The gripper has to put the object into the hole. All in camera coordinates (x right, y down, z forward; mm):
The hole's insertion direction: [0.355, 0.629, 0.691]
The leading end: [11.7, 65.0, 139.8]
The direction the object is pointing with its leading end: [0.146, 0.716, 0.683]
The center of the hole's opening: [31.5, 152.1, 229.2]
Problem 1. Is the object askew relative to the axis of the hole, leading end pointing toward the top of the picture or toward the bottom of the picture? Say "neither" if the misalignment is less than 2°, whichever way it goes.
Down

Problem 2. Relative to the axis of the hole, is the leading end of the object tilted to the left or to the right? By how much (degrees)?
Left, 12°

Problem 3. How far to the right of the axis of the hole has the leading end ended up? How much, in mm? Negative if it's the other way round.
+25.9

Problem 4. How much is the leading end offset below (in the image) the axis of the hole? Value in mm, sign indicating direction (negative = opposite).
-4.2
